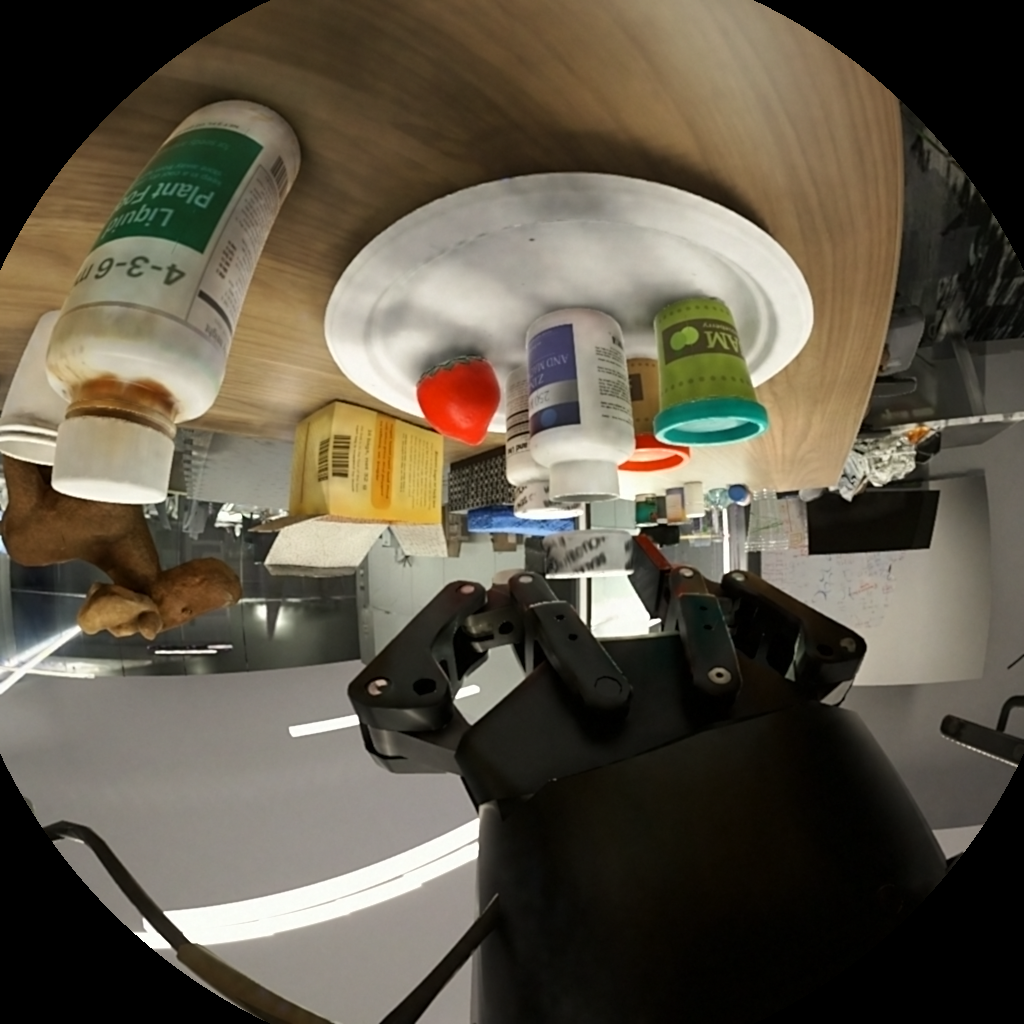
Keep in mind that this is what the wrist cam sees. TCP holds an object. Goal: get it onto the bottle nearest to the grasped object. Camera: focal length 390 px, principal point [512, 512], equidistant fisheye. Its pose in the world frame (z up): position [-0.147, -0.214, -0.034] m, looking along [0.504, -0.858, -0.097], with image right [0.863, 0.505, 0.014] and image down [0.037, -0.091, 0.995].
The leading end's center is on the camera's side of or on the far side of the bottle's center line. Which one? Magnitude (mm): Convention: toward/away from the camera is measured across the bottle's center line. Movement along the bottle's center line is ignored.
Hard to tell from this view: probably between 1.0 mm to the camera's side and 13.0 mm to the far side. A closer look or another angle would help.

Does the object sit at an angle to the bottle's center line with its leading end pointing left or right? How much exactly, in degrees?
Left, 1°

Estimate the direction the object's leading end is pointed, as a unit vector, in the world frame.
[0.04, -0.08, -1.00]

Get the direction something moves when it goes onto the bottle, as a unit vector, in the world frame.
[0.00, 0.00, -1.00]

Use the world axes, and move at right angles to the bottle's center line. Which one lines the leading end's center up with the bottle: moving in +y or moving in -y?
+y

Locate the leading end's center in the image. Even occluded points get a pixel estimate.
[587, 534]

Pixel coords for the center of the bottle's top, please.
[584, 498]

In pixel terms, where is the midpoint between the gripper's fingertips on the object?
[584, 554]

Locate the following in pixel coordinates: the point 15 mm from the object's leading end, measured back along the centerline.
[588, 569]

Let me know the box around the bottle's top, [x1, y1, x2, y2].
[549, 493, 620, 502]

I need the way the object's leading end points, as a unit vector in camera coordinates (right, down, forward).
[-0.02, -0.98, 0.18]

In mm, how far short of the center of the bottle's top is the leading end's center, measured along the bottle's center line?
15.5 mm
